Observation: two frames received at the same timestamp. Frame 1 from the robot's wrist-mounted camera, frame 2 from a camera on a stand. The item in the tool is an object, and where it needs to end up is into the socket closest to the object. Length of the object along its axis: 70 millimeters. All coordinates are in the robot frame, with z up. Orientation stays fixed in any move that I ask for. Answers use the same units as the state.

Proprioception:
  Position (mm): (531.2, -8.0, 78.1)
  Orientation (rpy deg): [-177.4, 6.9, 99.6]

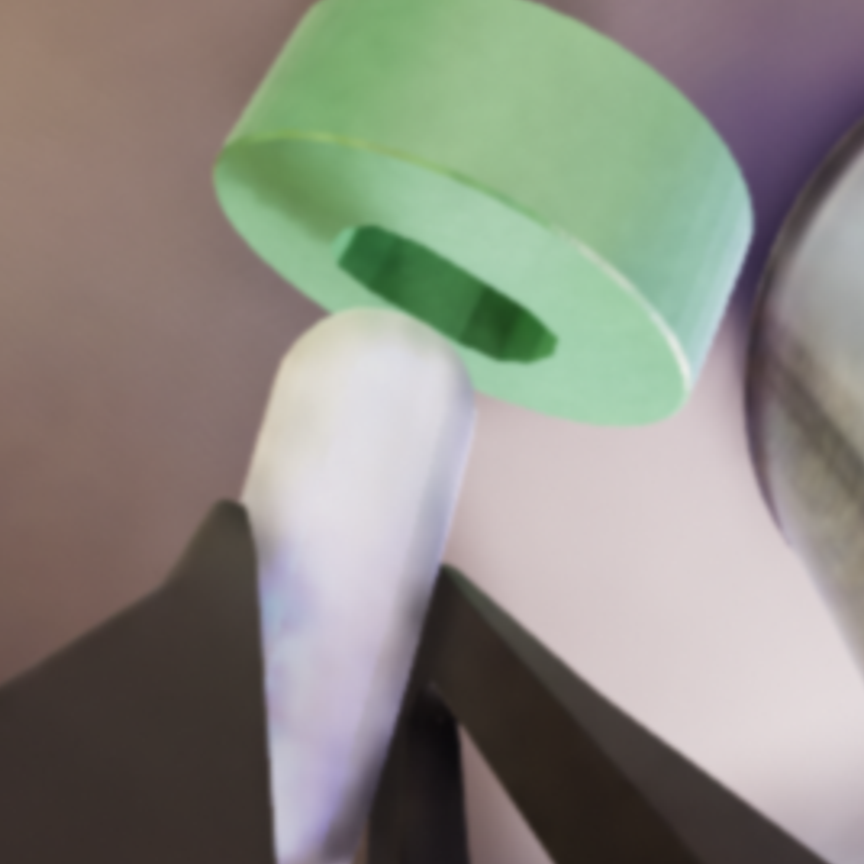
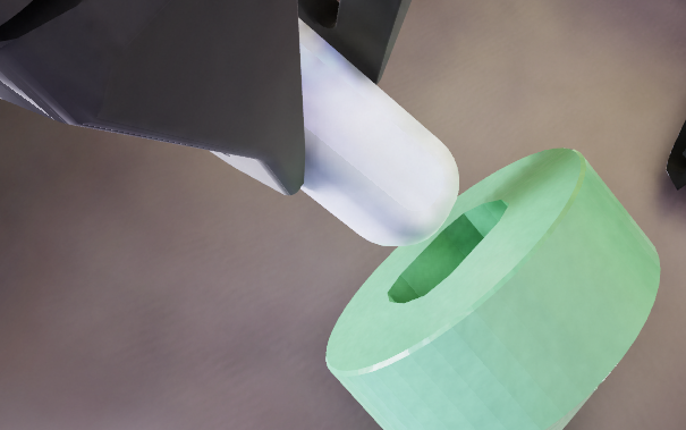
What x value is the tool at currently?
531.2
